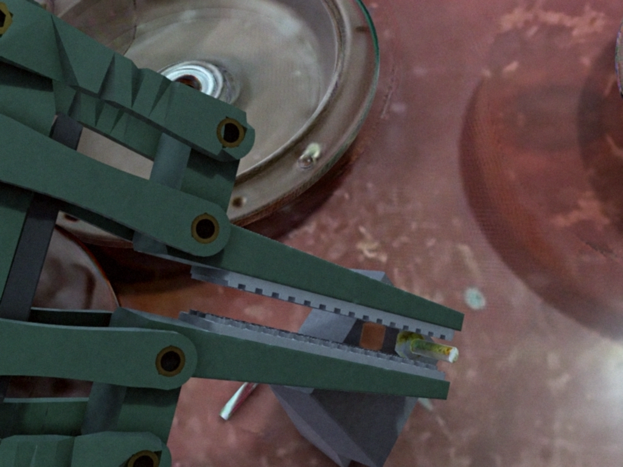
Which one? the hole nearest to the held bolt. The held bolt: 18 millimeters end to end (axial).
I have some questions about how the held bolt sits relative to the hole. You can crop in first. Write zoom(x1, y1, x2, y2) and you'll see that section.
zoom(340, 250, 490, 400)
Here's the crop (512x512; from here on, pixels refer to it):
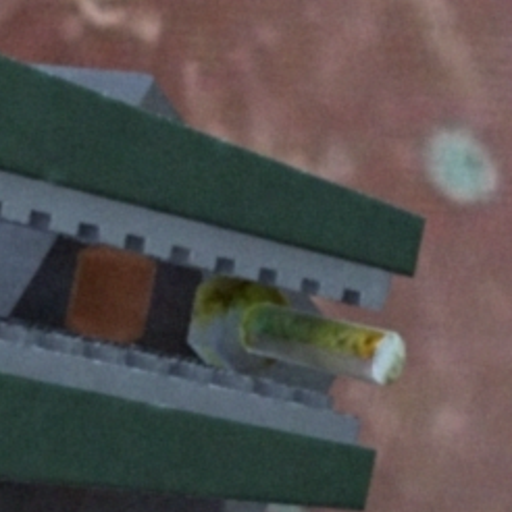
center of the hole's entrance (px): (111, 293)
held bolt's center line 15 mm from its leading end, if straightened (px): (377, 348)
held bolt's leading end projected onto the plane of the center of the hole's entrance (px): (115, 298)
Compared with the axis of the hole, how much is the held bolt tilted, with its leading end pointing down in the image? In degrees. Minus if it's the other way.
0.2
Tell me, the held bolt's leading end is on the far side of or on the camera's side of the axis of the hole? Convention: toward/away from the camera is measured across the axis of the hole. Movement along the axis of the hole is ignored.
far side
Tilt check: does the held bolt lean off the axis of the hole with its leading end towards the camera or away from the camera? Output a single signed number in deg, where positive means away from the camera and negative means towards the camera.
5.2
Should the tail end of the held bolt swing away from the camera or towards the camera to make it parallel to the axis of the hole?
away
